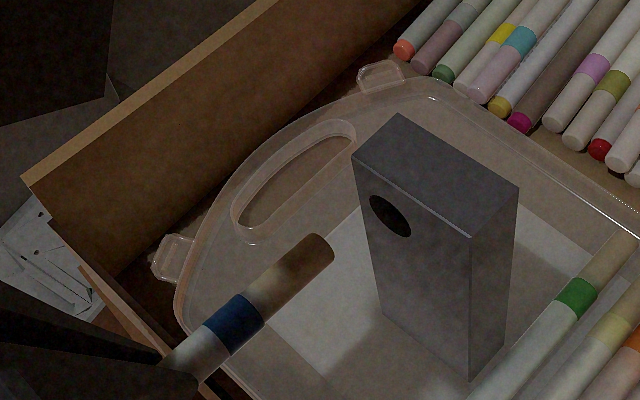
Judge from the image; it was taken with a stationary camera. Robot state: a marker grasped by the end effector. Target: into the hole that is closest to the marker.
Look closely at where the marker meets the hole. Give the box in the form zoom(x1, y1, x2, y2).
zoom(220, 100, 490, 370)
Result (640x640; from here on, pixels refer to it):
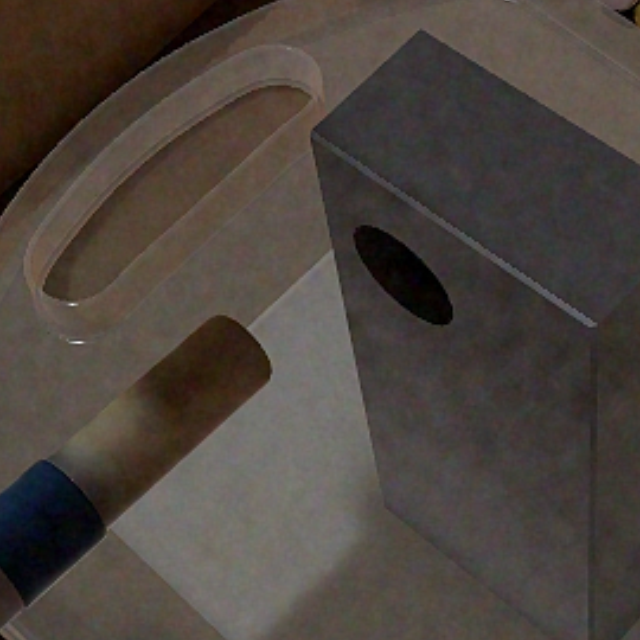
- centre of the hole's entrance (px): (402, 275)
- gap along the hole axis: 18 mm

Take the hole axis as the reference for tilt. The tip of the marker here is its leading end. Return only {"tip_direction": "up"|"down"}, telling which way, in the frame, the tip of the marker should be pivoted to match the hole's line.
{"tip_direction": "up"}

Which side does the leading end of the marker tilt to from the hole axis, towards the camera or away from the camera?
away

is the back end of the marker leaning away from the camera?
no
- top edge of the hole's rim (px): (355, 228)
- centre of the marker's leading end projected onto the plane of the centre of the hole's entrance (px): (354, 239)
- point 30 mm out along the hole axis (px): (218, 456)
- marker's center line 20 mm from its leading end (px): (115, 459)
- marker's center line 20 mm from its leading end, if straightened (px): (117, 467)
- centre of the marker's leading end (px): (245, 344)

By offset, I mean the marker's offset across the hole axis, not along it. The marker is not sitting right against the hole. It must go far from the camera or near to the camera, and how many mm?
Near to the camera, by 3 mm.
